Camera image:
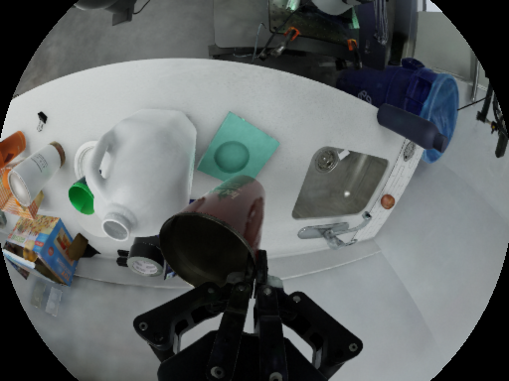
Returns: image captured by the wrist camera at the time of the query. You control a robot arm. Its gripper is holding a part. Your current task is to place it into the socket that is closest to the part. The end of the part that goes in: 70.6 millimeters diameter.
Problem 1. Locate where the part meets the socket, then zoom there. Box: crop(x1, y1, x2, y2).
crop(140, 110, 380, 350)
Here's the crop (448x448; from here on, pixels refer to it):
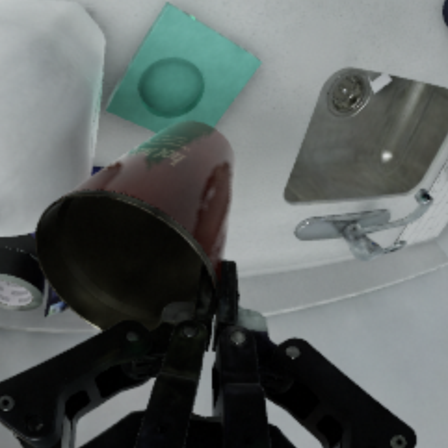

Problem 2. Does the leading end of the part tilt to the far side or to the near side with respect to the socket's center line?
far side

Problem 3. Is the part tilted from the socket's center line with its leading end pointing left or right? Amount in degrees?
right, 19 degrees

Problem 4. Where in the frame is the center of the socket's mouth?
(171, 88)

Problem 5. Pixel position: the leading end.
(192, 162)

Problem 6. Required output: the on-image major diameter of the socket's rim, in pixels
67 px

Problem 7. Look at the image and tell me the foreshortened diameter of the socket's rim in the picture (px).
60 px

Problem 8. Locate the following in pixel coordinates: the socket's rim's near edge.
(163, 58)

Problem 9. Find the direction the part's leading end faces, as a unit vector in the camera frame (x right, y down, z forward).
[0.18, -0.34, 0.92]

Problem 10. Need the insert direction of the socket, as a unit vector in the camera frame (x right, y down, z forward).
[-0.22, -0.58, 0.79]

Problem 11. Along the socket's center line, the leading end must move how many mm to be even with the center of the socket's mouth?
Can't tell exactly from this far: about 111 to 150 mm. A closer look would help.

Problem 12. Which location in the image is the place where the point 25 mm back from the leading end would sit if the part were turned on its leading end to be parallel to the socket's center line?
(198, 183)
